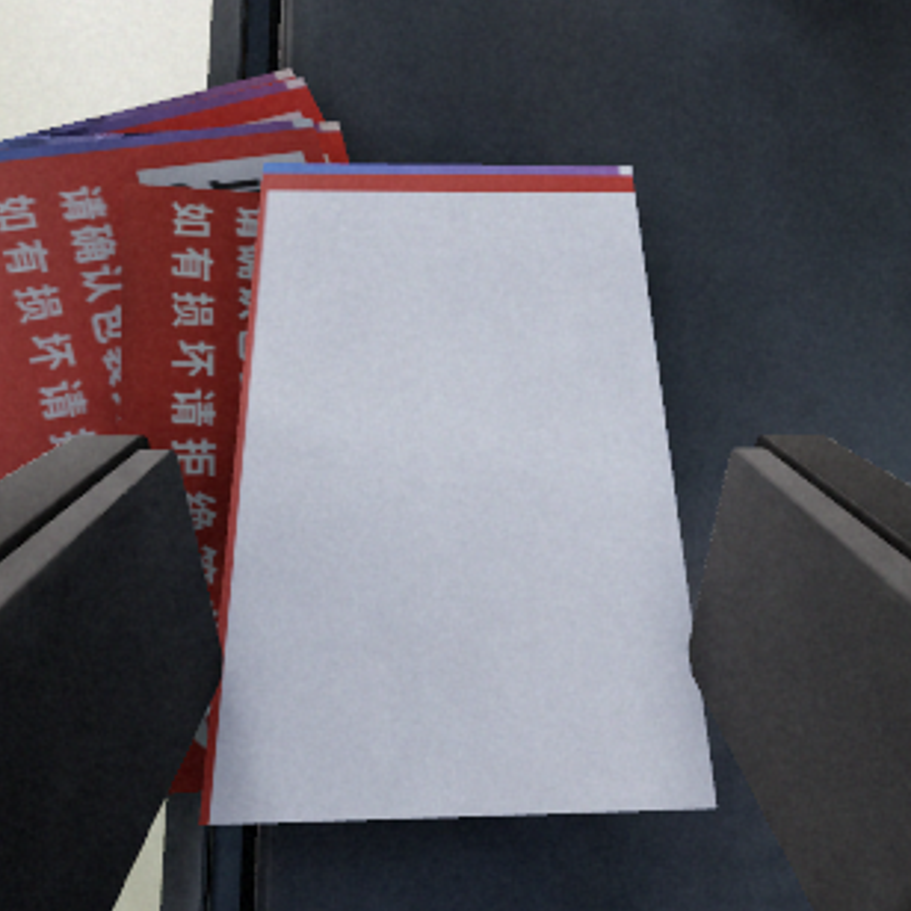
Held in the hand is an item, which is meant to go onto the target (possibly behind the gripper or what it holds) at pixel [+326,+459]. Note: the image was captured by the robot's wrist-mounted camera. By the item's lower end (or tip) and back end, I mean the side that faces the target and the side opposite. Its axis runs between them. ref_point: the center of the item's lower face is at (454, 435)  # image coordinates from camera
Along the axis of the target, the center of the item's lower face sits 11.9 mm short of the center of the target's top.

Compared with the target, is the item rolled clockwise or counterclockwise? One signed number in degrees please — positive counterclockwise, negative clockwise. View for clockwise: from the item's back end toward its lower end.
-4
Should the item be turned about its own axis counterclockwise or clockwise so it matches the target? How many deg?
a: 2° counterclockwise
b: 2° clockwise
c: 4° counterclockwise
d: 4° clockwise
c
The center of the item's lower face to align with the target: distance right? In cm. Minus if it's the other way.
-1.61
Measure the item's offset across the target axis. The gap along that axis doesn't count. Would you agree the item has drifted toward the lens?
No
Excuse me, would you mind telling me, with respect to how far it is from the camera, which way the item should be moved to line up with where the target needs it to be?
Nearer the camera
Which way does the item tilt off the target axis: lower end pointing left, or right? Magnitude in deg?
10° right
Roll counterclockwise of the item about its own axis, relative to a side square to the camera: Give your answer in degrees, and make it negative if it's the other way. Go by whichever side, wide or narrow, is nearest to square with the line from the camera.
1
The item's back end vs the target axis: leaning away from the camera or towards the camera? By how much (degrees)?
5° away
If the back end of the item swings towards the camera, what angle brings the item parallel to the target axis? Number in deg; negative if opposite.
5
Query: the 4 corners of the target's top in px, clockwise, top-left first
(120, 179), (486, 206), (542, 753), (108, 804)
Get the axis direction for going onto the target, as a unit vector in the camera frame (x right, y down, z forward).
[-0.20, 0.20, 0.96]
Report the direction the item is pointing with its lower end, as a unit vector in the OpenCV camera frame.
[-0.03, 0.31, 0.95]
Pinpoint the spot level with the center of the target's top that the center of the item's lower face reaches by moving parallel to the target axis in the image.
(440, 466)
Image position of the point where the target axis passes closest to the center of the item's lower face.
(324, 425)
